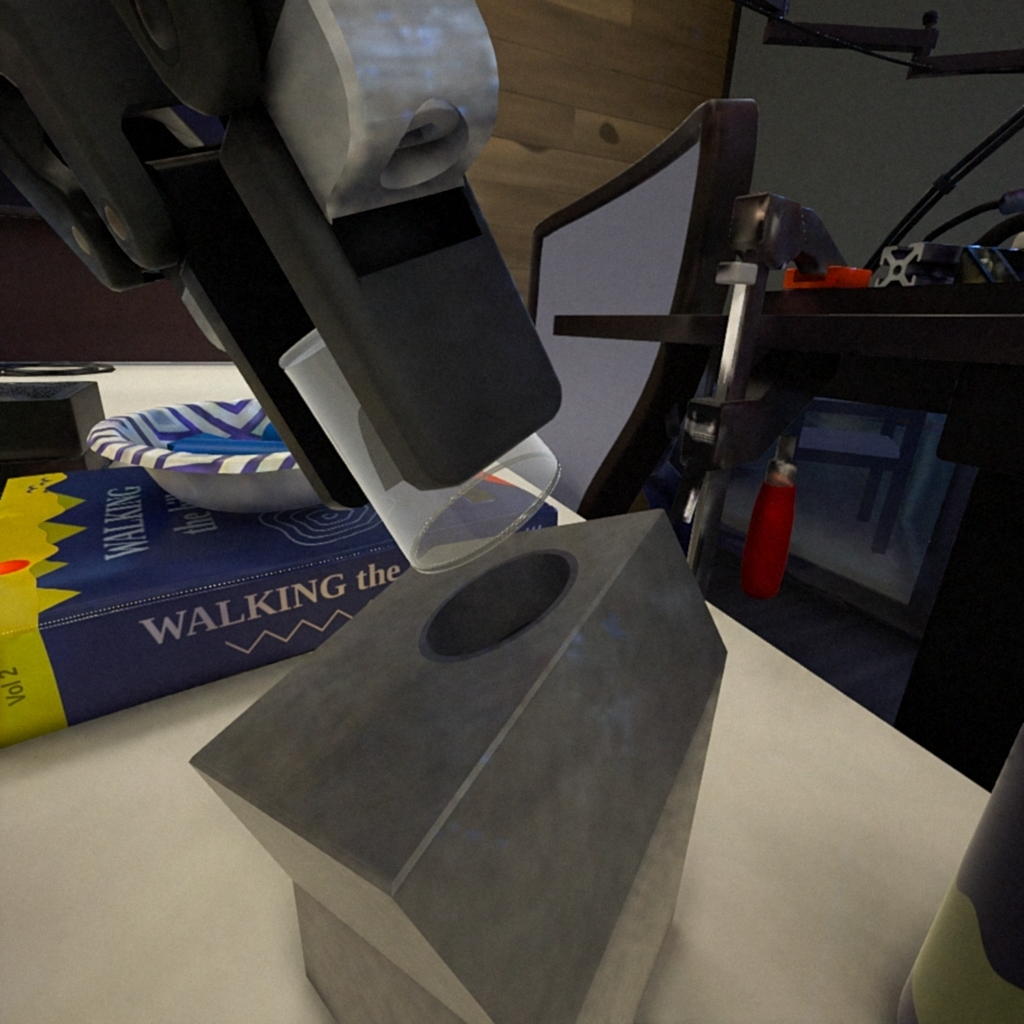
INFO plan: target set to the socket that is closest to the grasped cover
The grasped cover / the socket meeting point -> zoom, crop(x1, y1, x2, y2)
crop(180, 290, 680, 790)
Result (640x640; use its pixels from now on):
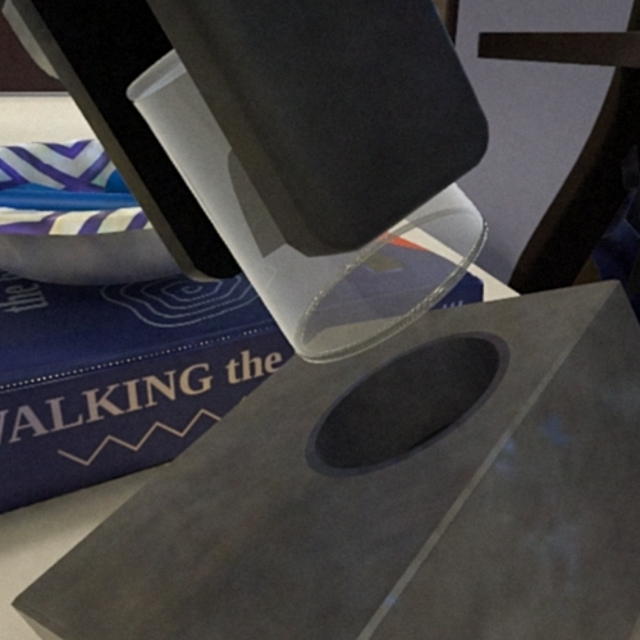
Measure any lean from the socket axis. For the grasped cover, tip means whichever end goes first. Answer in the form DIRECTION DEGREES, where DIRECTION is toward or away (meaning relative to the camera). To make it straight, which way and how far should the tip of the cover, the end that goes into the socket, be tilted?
toward 5.2
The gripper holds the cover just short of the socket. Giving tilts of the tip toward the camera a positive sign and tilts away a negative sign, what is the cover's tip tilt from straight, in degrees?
-5.2°
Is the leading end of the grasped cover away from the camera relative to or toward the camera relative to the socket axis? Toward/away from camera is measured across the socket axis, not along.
toward
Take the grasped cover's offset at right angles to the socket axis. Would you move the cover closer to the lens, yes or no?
No
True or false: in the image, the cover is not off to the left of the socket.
True
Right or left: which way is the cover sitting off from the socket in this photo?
right
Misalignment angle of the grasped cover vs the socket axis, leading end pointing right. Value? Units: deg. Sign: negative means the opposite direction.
7.1
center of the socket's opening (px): (405, 396)
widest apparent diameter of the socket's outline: 210 px
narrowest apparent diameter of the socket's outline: 85 px
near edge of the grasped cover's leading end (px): (417, 319)
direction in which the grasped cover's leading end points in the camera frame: [0.54, 0.75, 0.38]
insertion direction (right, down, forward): [0.46, 0.84, 0.28]
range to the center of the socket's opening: 9.6 cm
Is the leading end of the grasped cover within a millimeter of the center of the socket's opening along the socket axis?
no
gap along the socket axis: 18.6 mm
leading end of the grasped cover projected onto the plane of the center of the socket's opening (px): (461, 412)
